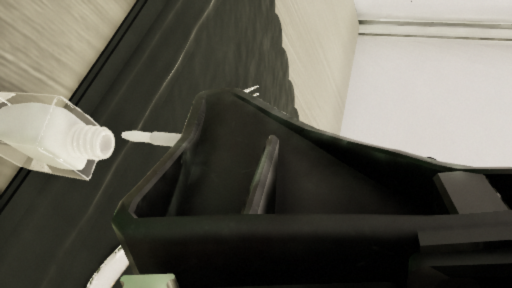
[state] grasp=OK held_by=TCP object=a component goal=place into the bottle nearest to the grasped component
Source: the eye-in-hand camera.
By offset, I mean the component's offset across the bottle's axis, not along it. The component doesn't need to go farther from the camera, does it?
No, it doesn't.
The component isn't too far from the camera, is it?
Yes, it is.
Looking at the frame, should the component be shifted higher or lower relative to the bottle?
Lower
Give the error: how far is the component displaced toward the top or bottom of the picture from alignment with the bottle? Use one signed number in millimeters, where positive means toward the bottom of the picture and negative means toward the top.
-3.9 mm
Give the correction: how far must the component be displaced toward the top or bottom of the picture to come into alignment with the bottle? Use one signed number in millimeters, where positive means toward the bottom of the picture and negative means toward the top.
+3.9 mm
